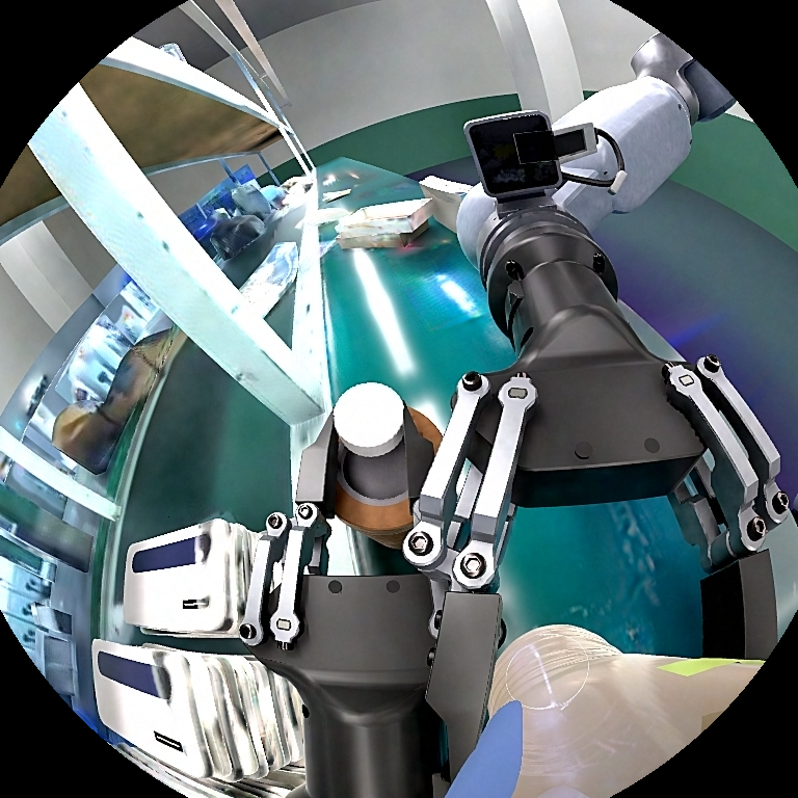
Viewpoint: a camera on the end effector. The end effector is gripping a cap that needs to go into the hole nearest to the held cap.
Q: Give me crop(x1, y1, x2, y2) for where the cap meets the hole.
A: crop(230, 300, 470, 540)
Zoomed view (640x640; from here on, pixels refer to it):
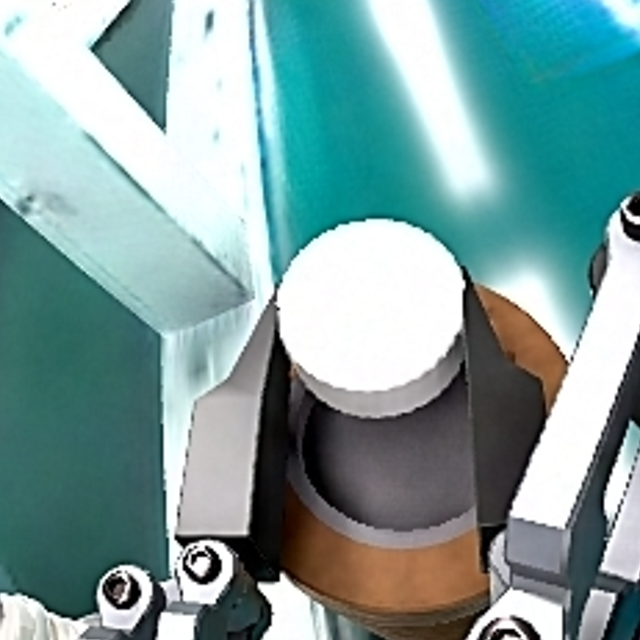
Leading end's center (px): (378, 333)
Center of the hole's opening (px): (403, 426)
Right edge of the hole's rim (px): (509, 413)
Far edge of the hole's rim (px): (391, 332)
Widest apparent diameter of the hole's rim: 215 px
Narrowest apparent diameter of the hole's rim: 198 px
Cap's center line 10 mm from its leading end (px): (372, 311)
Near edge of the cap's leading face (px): (388, 417)
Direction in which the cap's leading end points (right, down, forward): [0.04, 0.49, 0.87]
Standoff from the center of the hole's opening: 4.1 mm
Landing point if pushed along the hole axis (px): (380, 342)
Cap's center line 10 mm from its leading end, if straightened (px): (375, 308)
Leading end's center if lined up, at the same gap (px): (402, 418)
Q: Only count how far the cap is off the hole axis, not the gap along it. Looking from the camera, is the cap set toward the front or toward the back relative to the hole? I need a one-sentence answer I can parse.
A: It is set toward the back.
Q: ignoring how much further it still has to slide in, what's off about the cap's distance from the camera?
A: it's too far
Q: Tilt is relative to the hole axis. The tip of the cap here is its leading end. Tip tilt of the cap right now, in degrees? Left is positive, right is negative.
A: -4°
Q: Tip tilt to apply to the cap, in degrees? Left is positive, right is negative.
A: +4°
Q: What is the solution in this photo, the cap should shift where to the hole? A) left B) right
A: B
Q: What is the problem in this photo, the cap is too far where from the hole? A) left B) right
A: A
